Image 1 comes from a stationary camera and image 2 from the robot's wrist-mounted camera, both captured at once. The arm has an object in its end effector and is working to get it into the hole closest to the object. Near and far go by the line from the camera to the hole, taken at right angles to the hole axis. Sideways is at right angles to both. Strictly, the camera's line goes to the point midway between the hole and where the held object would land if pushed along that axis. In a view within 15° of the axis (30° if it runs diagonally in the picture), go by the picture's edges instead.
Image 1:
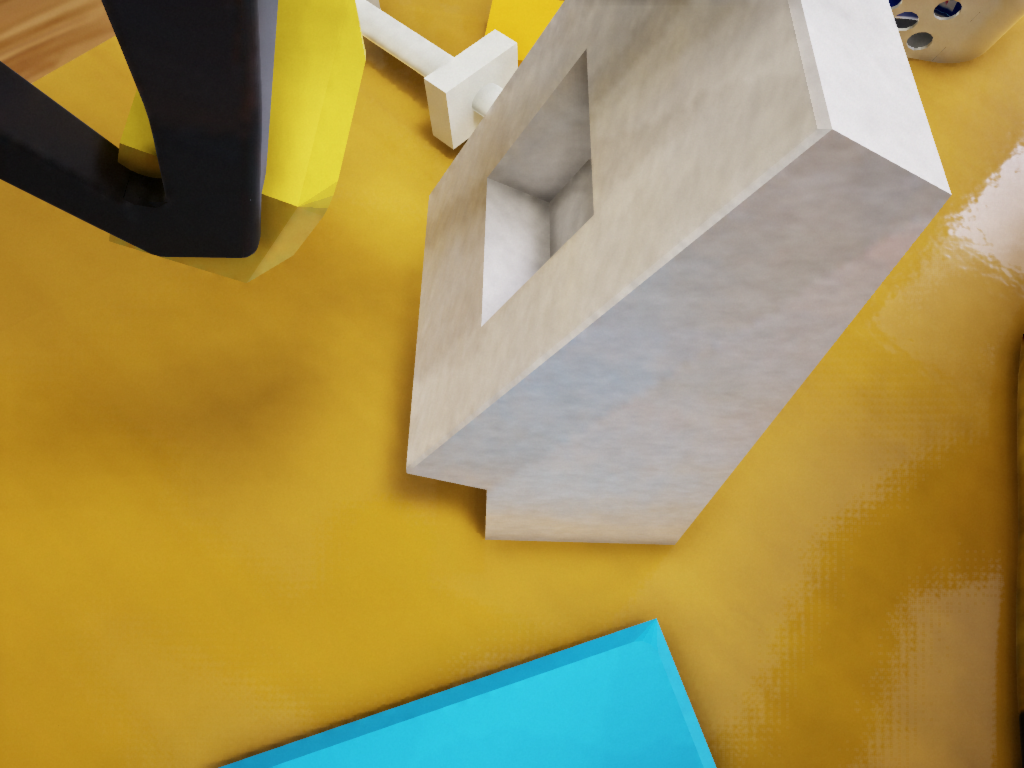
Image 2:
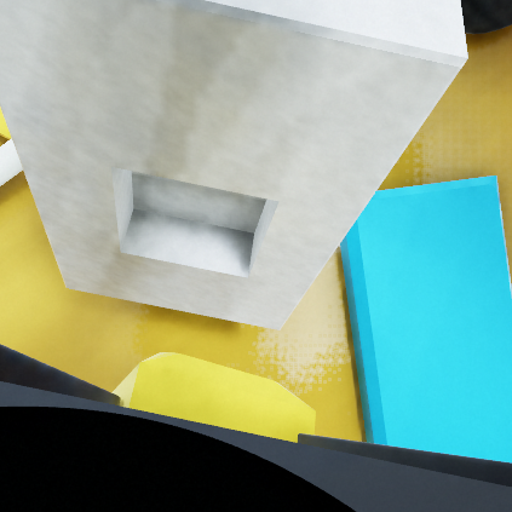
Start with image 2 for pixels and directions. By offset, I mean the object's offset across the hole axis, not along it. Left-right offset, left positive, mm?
-10 mm

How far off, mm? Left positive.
-10 mm
